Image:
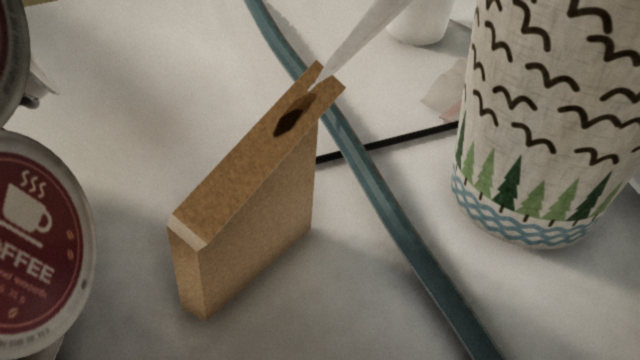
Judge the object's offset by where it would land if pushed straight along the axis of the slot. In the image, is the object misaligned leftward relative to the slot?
No
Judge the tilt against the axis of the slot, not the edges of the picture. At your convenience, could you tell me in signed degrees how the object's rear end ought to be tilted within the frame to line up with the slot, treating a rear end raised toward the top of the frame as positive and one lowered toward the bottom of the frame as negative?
+5°
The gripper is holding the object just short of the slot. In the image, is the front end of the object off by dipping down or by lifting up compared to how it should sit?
up
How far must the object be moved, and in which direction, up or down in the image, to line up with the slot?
3.4 mm down
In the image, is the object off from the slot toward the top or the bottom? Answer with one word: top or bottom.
top
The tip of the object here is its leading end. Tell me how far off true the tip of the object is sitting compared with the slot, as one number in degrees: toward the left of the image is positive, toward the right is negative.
-3°
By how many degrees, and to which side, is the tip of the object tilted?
3° to the right
